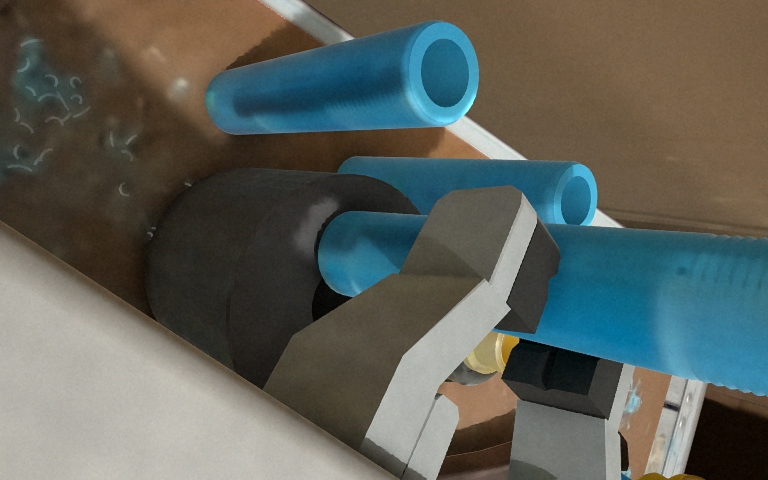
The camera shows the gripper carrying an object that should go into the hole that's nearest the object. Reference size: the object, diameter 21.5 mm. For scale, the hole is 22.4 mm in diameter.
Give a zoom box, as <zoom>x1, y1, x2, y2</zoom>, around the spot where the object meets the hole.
<zoom>210, 0, 620, 410</zoom>
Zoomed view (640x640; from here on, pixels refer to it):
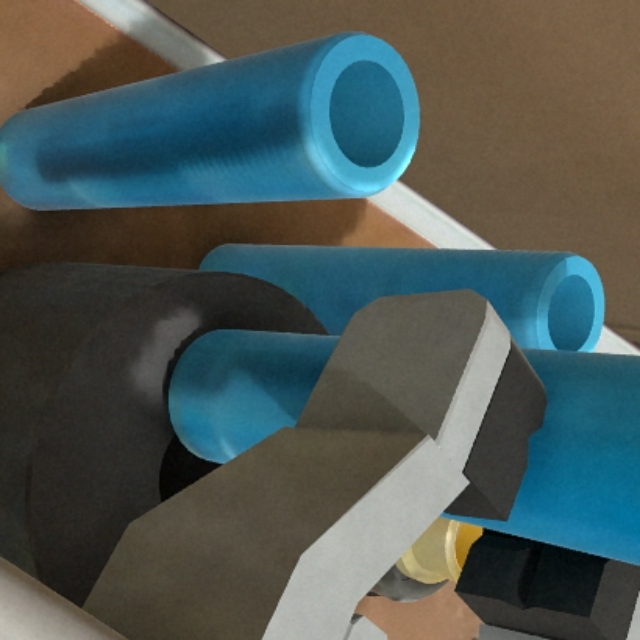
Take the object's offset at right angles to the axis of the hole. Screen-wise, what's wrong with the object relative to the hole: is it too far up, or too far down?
It's too far up on the screen.
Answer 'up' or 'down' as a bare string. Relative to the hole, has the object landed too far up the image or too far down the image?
up
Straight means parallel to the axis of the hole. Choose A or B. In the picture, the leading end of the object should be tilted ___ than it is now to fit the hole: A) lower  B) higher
B
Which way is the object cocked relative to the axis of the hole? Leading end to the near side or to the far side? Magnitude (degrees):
1° to the near side
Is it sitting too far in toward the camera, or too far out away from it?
Too far in toward the camera
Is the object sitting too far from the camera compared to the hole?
No
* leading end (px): (221, 395)
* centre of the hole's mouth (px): (216, 473)
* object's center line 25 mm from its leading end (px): (328, 411)
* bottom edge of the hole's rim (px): (196, 537)
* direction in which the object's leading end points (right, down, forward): [-0.65, -0.08, 0.75]
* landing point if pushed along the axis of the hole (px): (211, 392)
